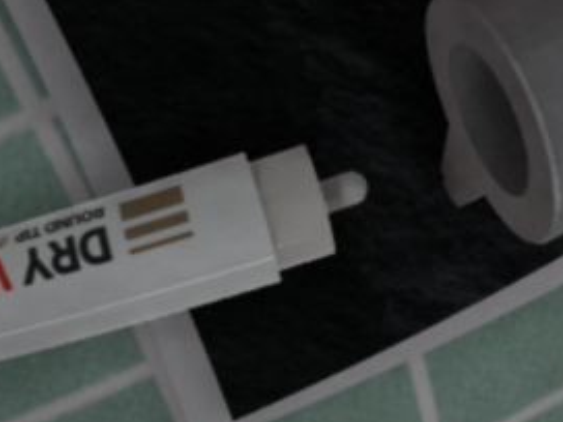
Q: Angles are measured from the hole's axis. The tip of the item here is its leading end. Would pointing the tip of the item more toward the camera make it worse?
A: Yes

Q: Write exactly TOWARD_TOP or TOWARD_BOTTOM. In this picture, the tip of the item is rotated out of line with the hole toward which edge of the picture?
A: TOWARD_BOTTOM

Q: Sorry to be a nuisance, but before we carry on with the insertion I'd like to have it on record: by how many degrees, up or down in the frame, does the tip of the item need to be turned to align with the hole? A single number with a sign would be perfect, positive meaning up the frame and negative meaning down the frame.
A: +7°
